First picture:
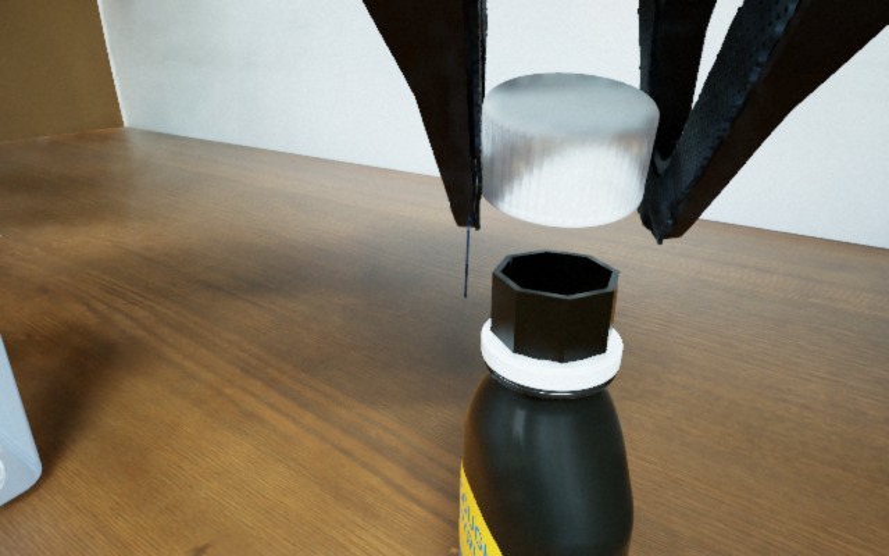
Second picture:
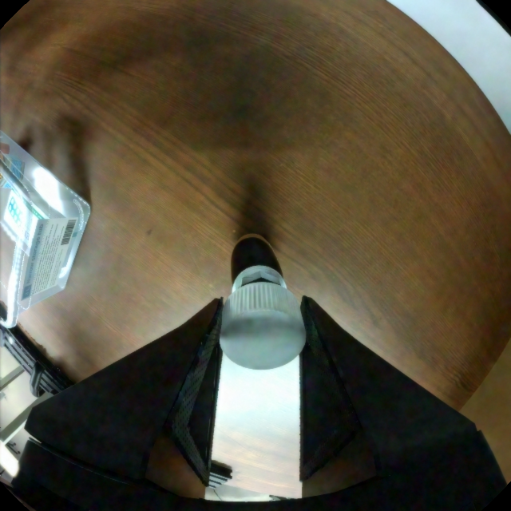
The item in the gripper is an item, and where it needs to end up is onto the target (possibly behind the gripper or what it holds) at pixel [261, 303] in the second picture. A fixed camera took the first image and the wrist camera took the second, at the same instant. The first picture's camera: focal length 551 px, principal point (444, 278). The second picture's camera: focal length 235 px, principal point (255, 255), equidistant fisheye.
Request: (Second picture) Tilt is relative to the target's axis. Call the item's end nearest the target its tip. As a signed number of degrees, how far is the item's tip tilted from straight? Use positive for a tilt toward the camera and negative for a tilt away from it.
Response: +14°
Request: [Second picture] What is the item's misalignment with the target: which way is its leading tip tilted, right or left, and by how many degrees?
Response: Right, 2 degrees
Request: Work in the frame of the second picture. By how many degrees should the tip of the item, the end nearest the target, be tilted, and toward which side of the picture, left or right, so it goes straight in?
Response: 2° to the left
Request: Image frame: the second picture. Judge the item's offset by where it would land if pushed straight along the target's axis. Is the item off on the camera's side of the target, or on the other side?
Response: the camera's side
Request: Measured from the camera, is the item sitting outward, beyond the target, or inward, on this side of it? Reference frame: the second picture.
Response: Inward
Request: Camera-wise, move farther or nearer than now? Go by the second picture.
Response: Farther
